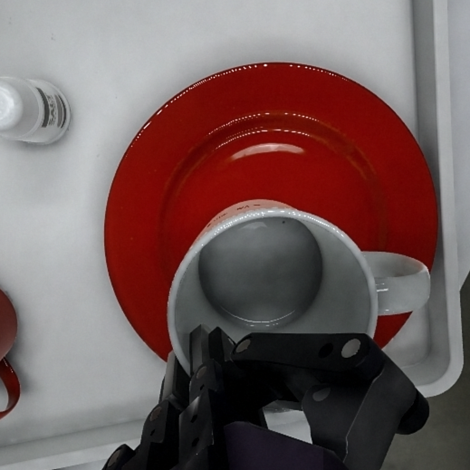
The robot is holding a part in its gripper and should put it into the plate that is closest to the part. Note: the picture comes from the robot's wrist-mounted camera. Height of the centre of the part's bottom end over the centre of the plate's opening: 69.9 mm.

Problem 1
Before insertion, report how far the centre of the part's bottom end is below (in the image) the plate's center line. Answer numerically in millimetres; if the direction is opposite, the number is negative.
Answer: 3.3
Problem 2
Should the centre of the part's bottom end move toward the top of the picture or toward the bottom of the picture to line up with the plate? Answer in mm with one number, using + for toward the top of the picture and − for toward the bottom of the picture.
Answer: 3.3
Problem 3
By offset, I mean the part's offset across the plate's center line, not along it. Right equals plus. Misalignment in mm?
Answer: -31.0 mm
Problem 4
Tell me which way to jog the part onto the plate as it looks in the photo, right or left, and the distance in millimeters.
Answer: Right, 31.0 millimeters
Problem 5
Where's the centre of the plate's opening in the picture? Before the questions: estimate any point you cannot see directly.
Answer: (288, 235)
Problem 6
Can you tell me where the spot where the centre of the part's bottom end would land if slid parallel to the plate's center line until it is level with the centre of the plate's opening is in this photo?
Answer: (247, 240)
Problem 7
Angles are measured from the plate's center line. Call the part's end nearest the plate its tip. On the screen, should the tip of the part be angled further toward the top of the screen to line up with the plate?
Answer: Yes
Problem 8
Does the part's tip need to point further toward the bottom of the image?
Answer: No
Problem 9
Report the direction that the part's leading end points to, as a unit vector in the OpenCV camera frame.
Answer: [-0.02, -0.10, 0.99]
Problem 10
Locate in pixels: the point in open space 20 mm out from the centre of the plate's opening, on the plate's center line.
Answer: (293, 241)
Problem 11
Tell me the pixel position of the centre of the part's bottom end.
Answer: (260, 266)
